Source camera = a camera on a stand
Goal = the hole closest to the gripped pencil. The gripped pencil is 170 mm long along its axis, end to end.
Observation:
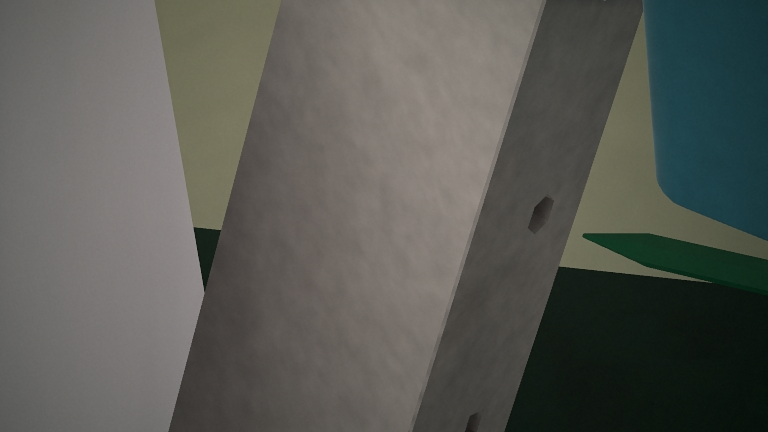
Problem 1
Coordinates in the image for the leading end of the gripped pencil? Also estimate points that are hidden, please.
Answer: (583, 235)
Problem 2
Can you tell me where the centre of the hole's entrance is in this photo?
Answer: (541, 214)
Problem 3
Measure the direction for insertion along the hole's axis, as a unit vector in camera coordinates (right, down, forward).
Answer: [-0.79, -0.41, 0.45]
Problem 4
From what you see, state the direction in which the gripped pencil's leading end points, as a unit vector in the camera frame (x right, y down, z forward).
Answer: [-0.72, -0.17, 0.67]
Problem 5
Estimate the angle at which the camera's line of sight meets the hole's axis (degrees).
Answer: 67.3
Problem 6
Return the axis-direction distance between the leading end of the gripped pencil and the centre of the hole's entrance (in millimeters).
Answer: 10
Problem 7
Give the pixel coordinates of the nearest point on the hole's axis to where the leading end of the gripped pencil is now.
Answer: (578, 232)
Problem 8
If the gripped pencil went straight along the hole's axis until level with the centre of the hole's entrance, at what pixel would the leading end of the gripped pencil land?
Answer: (546, 216)
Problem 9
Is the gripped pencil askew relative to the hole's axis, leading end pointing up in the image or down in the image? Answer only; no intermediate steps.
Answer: down
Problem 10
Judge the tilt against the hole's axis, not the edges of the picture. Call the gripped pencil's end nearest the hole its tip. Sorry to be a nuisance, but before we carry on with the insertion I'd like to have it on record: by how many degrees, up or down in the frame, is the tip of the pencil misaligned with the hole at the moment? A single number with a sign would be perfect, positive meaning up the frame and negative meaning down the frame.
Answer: -10.9°
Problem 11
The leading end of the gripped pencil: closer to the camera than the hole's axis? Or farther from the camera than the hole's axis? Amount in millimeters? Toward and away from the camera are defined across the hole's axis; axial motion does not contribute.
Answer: 3 mm farther
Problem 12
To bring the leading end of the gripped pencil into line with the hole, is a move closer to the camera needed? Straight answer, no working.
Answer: yes
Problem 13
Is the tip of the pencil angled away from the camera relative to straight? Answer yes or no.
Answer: yes
